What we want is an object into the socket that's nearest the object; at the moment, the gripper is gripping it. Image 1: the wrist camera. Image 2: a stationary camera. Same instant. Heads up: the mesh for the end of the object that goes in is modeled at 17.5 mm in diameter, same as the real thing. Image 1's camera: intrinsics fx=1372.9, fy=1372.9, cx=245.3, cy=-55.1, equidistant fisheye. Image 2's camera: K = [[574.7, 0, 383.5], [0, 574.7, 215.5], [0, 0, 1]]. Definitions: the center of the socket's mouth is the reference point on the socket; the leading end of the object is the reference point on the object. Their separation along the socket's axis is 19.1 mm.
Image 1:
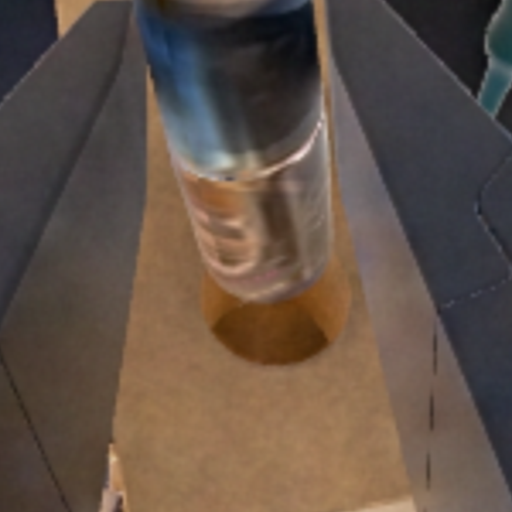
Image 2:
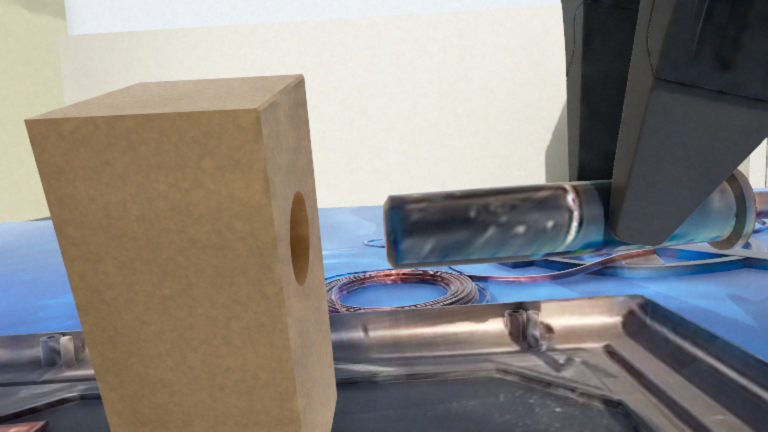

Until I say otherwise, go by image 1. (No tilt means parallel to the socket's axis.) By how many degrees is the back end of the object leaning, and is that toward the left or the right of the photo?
5.9°, toward the left.
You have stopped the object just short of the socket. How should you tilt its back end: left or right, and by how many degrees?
Right, 5.9°
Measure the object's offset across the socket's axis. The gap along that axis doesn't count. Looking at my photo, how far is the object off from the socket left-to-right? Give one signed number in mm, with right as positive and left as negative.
-2 mm
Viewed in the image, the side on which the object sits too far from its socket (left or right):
Left
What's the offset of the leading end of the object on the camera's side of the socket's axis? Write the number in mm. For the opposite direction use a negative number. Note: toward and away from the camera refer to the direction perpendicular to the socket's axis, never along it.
0
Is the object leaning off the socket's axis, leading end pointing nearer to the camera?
No
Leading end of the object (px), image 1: [267, 245]
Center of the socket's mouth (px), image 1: [275, 294]
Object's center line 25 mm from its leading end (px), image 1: [253, 166]
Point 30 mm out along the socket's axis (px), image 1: [286, 211]
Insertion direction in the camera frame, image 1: [-0.03, 0.57, 0.82]
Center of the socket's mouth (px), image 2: [300, 238]
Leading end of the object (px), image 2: [385, 232]
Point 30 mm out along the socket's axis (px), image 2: [433, 233]
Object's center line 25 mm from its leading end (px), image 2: [493, 224]
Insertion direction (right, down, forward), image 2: [-1.00, 0.04, 0.06]
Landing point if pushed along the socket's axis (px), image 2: [302, 235]
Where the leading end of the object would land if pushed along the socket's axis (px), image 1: [262, 295]
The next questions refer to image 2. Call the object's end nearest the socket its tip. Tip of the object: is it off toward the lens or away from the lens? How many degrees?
Toward the lens, 5.7°
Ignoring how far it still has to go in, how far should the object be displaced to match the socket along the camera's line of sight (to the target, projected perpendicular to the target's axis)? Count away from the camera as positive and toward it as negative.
-2 mm
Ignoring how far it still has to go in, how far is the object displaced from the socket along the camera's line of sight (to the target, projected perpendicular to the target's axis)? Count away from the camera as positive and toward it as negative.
+2 mm
